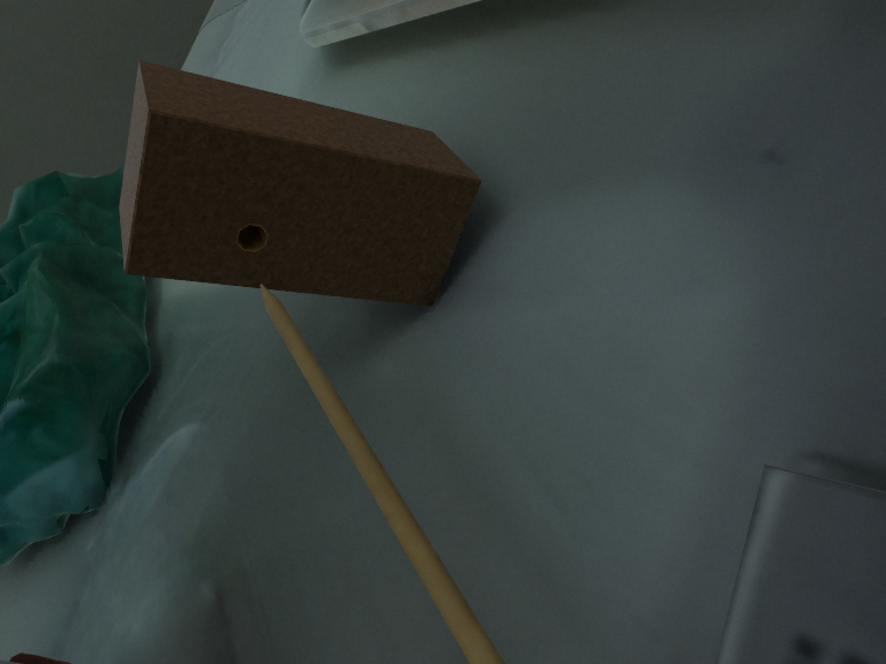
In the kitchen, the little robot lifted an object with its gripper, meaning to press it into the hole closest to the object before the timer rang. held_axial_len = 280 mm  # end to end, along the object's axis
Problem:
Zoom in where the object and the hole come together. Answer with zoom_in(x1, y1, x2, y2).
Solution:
zoom_in(180, 150, 390, 360)
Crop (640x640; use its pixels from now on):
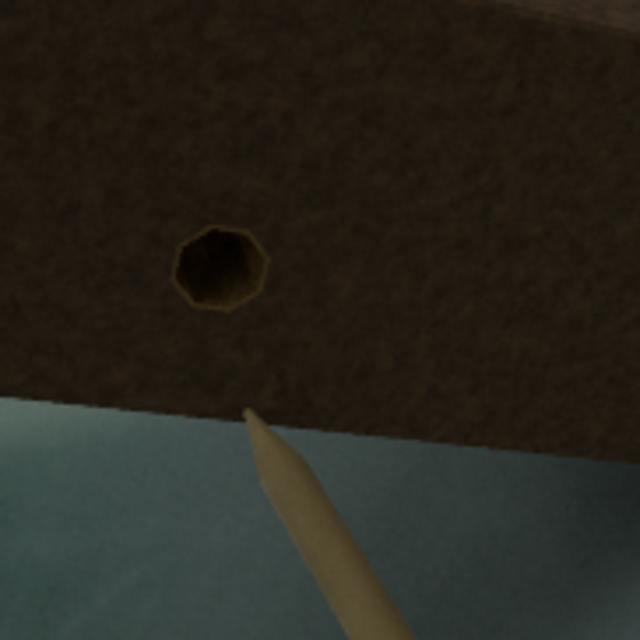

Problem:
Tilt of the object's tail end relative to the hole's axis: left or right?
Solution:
right

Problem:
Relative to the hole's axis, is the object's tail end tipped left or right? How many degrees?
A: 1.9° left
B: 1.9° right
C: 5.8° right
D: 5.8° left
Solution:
C

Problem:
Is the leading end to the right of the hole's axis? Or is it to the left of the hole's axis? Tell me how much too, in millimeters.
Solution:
2.1 mm left

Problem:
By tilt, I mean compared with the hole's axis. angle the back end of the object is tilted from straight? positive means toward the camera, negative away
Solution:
+2.0°

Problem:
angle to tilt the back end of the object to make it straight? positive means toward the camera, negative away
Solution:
-2.0°

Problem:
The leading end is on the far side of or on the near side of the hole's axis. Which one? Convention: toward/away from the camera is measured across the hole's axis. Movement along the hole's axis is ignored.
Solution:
near side

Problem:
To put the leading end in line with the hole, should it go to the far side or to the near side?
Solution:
far side

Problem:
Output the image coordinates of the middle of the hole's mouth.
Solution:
(220, 268)

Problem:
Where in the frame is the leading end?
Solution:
(247, 411)

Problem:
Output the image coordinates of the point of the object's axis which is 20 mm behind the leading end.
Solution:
(315, 524)

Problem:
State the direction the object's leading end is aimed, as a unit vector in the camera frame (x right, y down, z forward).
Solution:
[-0.46, -0.50, 0.73]

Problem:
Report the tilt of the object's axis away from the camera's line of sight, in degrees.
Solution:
31.2

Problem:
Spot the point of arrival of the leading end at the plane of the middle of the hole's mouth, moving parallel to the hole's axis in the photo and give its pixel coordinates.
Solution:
(190, 249)

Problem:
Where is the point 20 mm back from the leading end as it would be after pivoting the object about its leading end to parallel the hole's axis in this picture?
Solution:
(293, 540)
